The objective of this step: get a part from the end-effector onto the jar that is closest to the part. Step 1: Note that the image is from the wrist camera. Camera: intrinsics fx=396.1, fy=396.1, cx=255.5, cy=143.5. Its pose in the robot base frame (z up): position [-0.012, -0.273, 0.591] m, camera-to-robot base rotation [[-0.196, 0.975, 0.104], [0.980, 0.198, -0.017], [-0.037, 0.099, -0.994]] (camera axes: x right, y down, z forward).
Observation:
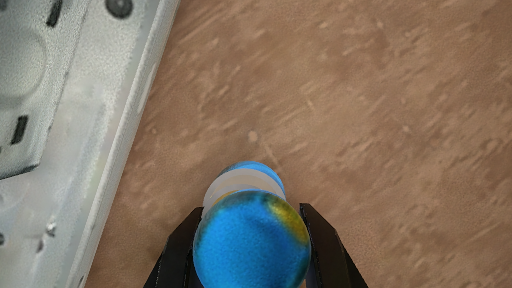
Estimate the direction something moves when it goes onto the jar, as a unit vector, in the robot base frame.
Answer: [0.00, 0.00, -1.00]

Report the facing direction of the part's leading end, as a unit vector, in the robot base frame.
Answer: [0.17, 0.00, -0.98]

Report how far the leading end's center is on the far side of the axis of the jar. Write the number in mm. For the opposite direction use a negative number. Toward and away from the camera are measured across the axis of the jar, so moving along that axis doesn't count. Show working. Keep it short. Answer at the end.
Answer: Leading end at (252, 240), jar at (241, 223)
Gap along the axis ≈ 4.1 mm
Pushed straight on, it lands at (253, 236)
Its miss has a component of 10.0 px away from the camera
Scale that way ≈ 2.93 px/mm
Offset = 10.0 / 2.93 = 3.4 mm
Answer: +3.4

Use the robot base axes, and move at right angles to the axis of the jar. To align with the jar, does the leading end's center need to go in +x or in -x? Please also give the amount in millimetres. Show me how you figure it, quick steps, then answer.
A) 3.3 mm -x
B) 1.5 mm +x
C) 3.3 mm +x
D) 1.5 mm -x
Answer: Move right ≈ -4.7 mm, along [-0.02, 1.00, 0.00]
Move away from the camera ≈ -3.4 mm, along [1.00, 0.02, 0.00]
x: -4.7 × -0.02 + -3.4 × 1.0 = -3.3 mm
Answer: A

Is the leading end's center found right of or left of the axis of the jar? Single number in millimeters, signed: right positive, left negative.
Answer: +4.7

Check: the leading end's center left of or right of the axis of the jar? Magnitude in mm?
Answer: right, 4.7 mm

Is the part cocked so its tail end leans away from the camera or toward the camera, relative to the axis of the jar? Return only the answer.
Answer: toward

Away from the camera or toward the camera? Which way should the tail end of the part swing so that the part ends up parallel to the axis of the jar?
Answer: away

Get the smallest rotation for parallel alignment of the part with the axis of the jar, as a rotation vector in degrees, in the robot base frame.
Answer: [0, 10, 0]
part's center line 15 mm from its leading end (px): (252, 249)
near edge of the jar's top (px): (248, 184)
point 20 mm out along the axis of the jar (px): (236, 245)
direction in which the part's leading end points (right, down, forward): [0.01, 0.07, 1.00]
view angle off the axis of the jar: 18°
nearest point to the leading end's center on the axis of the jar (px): (240, 227)
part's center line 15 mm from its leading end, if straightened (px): (250, 258)
